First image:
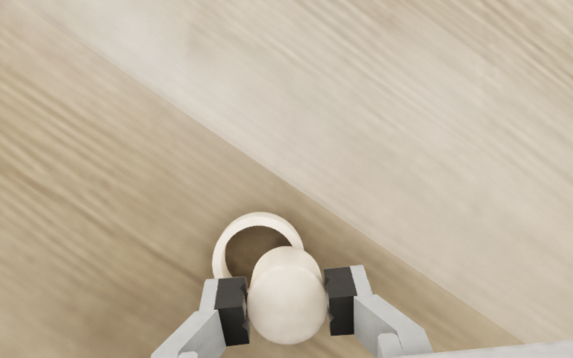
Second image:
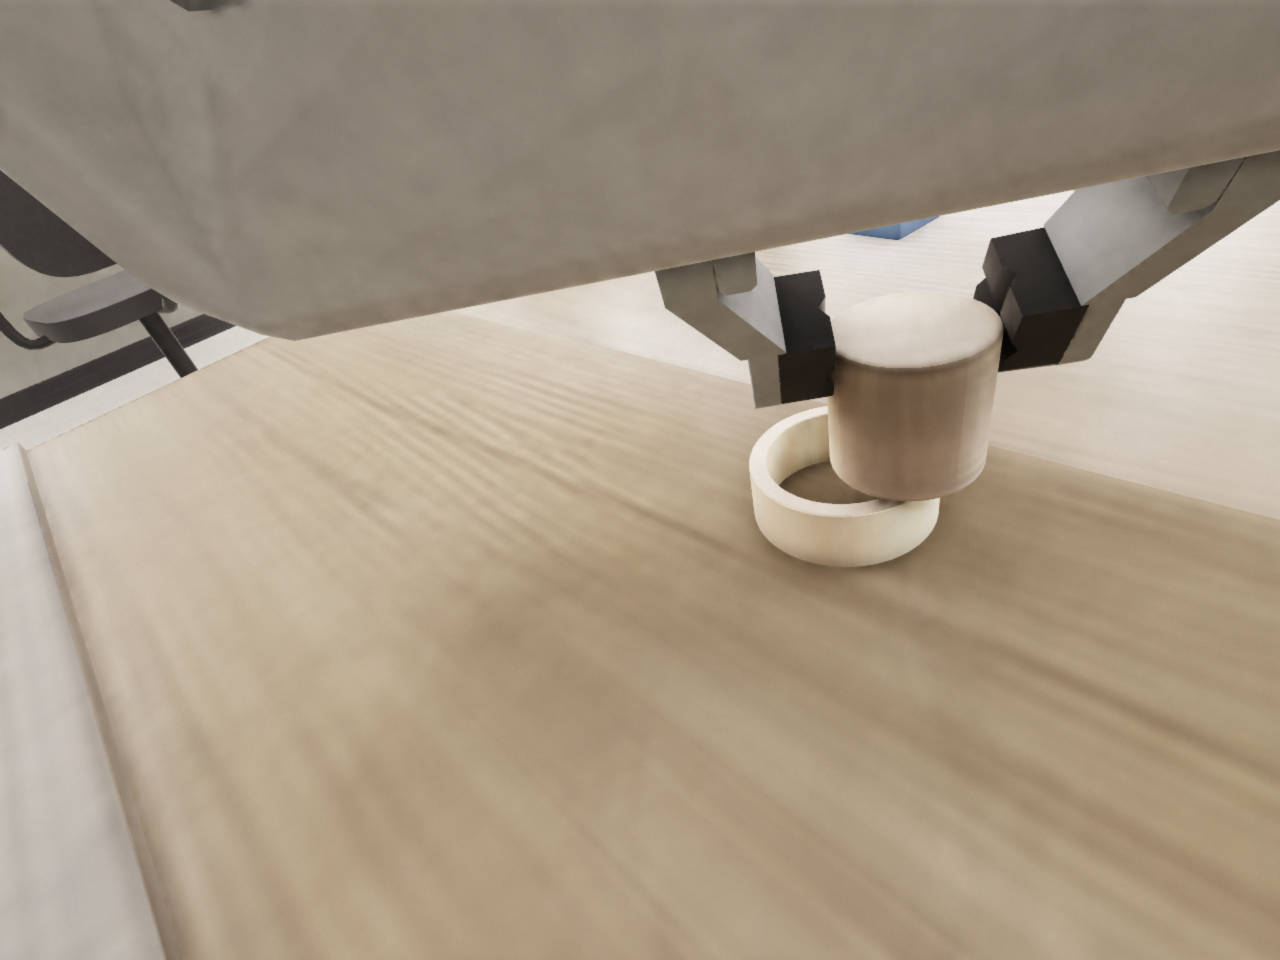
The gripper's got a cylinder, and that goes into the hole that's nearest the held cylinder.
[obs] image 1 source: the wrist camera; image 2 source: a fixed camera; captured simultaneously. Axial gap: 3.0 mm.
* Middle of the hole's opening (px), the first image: [258, 263]
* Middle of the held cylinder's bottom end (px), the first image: [286, 279]
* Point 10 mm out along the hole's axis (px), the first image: [257, 270]
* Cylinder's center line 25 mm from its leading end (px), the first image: [287, 302]
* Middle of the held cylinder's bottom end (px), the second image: [904, 456]
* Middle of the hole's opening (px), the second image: [841, 454]
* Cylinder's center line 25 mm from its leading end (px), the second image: [909, 345]
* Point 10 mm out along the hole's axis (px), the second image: [840, 416]
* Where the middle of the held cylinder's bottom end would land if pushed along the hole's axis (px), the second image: [904, 467]
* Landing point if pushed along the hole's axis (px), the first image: [286, 277]
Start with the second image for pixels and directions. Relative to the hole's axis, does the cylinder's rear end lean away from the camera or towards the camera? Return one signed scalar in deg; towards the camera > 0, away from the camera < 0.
0
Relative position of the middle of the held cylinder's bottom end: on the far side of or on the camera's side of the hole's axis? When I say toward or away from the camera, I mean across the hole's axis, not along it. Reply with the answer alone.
Camera's side
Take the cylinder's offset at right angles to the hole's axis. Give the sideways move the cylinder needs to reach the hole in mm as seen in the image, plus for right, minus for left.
-12.5 mm
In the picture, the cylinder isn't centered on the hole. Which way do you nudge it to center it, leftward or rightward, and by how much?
Leftward, 12.5 mm
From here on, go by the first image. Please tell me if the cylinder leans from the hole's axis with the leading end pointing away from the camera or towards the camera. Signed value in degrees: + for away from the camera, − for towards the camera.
0
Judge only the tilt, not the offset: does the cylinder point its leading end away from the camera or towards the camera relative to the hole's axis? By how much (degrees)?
0°
